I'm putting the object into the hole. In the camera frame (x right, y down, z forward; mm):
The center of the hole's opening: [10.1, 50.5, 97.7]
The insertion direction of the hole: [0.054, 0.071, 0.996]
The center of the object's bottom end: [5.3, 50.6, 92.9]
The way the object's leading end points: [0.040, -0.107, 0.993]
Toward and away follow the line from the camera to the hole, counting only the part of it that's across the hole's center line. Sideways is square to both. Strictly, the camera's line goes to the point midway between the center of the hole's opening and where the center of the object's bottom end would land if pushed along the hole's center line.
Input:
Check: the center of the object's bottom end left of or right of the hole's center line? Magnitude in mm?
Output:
5 mm left
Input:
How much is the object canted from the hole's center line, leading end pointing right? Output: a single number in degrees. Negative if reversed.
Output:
-0.1
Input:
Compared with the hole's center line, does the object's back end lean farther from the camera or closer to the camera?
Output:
Farther
